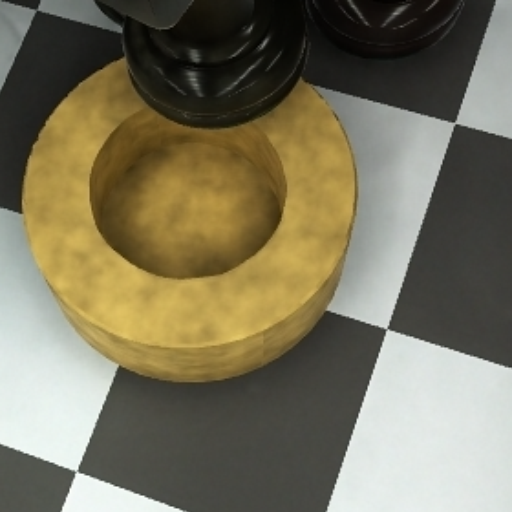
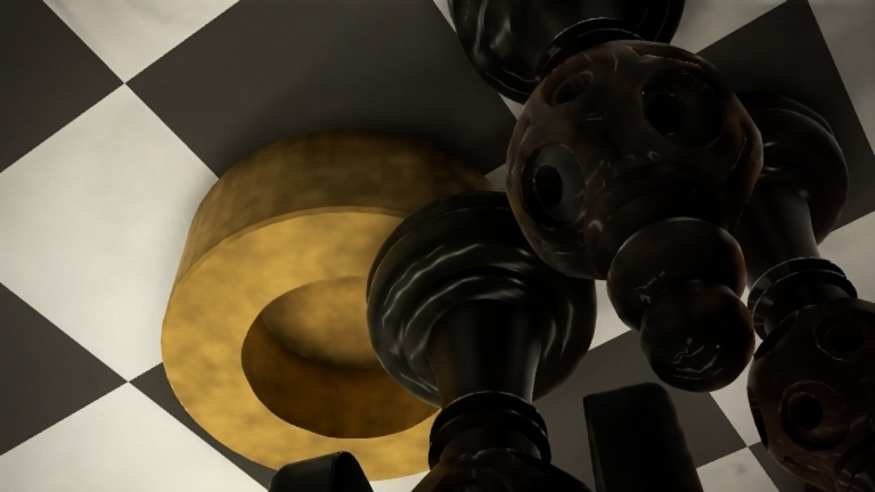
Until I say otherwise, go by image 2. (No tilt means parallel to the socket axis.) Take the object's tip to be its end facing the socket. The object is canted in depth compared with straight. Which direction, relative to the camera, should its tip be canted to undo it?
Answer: Toward the camera
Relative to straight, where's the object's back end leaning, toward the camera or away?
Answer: It's leaning toward the camera.
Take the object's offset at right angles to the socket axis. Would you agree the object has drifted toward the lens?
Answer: Yes
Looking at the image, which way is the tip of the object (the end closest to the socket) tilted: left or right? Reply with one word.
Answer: right
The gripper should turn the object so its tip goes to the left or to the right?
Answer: So the tip goes to the left.
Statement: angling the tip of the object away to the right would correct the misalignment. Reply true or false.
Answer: false
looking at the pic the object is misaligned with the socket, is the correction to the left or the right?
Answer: to the left
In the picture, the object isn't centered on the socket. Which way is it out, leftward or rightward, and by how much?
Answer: Rightward, 17.1 mm
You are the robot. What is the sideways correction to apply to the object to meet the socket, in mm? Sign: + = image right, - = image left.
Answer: -17.1 mm
